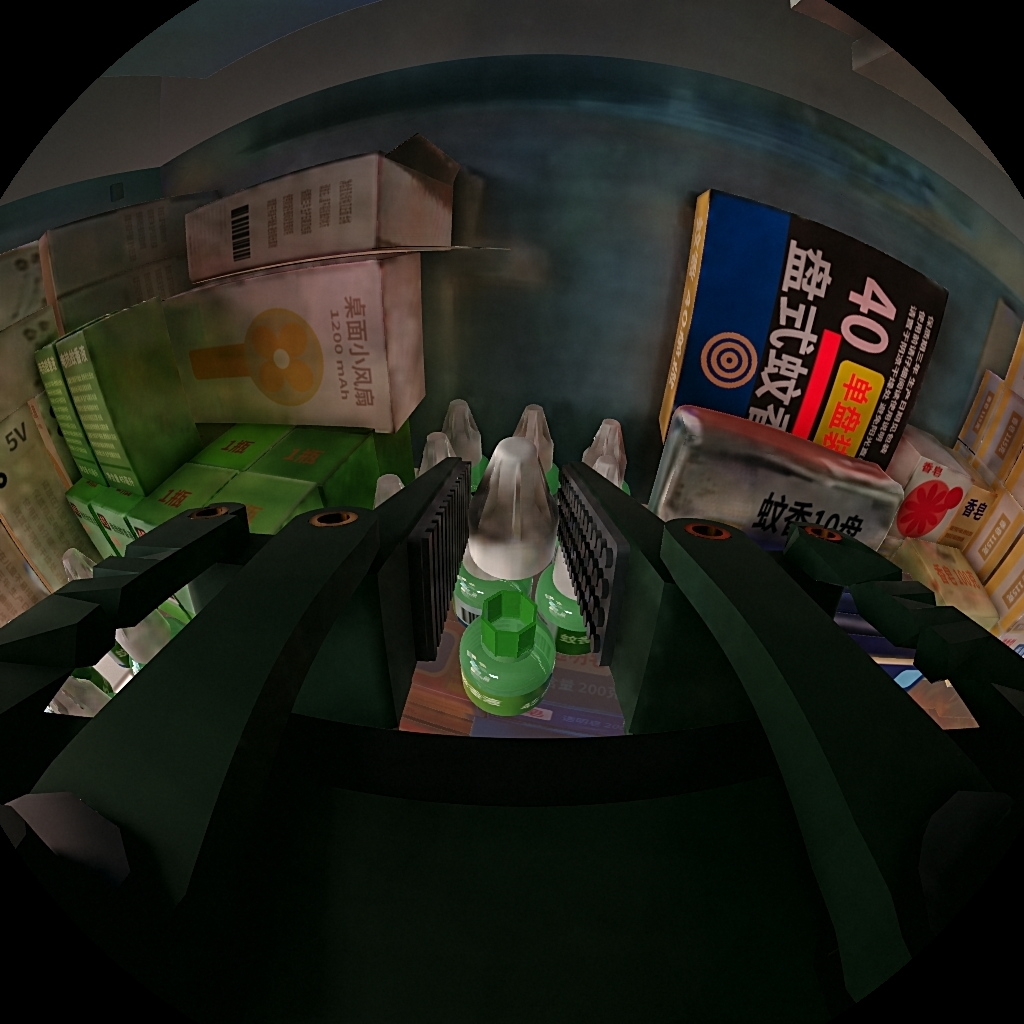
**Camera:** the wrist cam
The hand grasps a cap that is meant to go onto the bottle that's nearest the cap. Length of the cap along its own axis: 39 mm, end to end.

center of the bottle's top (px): (509, 611)
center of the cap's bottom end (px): (511, 543)
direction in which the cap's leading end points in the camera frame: [-0.03, 0.66, 0.75]
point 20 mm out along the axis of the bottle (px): (511, 575)
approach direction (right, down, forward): [-0.03, 0.77, 0.64]
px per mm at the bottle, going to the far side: 2.2
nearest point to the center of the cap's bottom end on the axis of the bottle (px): (512, 548)
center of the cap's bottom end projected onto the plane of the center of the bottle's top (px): (508, 607)

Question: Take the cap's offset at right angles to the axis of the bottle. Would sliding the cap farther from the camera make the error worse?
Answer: Yes

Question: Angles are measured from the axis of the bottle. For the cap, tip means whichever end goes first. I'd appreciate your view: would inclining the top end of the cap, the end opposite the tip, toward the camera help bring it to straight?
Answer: No

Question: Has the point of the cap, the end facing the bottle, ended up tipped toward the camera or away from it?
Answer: Away from it
